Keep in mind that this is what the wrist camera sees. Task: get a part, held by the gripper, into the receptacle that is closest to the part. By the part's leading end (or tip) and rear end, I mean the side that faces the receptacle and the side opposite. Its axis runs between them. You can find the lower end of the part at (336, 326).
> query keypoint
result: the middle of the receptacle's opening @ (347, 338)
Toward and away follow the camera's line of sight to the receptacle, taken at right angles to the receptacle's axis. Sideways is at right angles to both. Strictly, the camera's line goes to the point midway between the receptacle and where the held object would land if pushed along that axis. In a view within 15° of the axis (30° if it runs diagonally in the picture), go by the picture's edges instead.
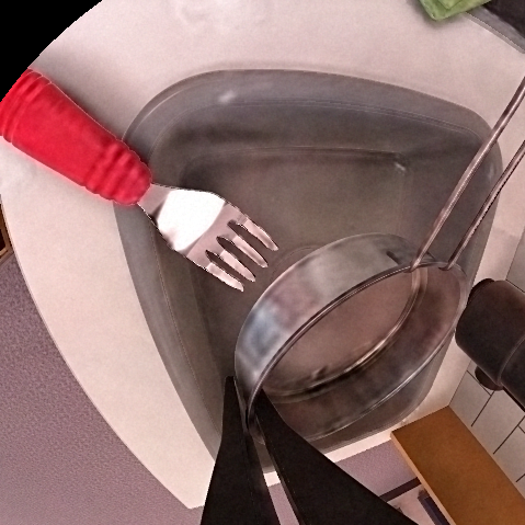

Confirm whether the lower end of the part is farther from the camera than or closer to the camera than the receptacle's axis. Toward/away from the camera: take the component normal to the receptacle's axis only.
closer
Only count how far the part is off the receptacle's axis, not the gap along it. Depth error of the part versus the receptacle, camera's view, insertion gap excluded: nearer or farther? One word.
nearer
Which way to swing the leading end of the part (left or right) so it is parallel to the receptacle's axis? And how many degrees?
right, 1°
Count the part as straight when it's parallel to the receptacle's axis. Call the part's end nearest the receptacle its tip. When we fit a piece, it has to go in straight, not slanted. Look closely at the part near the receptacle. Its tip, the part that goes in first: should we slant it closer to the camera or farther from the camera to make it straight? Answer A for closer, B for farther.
B
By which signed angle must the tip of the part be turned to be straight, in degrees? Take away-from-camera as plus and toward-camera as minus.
+14°
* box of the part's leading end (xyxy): [233, 230, 418, 394]
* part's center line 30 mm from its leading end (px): (377, 380)
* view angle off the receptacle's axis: 48°
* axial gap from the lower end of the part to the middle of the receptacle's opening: 16.0 mm
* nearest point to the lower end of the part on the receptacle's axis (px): (362, 357)
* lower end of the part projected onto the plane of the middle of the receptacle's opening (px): (321, 306)
